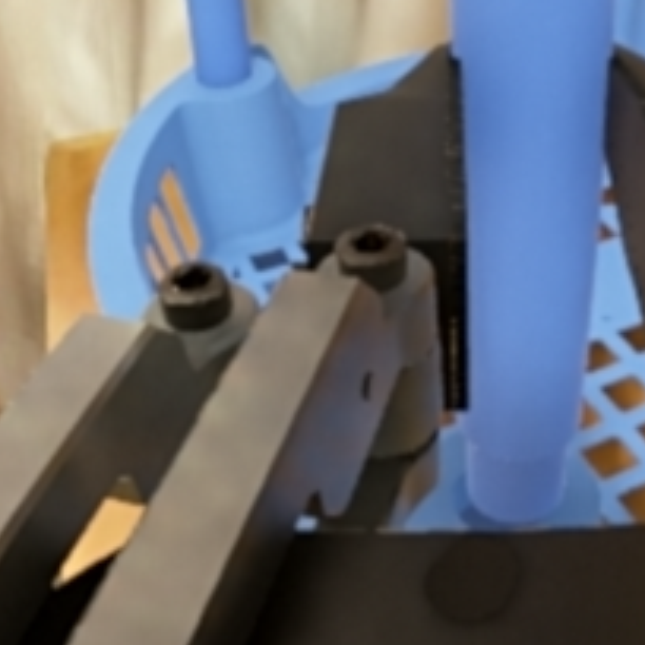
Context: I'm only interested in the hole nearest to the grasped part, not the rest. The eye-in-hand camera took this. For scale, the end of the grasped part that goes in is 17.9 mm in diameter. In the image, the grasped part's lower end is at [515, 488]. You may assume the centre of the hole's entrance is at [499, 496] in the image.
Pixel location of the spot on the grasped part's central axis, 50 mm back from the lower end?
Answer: [525, 279]
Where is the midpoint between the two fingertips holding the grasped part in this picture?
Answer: [525, 59]
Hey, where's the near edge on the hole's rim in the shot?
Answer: [497, 535]
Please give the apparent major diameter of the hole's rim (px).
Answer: 98 px
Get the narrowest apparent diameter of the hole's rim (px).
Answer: 74 px
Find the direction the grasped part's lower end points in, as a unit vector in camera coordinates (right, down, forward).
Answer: [0.03, 0.86, 0.51]
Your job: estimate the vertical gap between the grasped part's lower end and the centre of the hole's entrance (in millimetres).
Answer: 5.0 mm
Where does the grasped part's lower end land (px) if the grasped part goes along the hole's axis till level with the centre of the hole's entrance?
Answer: [514, 505]
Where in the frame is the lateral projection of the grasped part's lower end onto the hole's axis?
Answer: [500, 480]
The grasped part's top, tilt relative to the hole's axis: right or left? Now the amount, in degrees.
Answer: Left, 0.6 degrees
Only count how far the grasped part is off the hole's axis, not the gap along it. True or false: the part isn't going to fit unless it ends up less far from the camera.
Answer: False
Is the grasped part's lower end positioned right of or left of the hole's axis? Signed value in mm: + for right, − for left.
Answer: 2.9
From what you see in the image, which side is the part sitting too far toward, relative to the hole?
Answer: The right
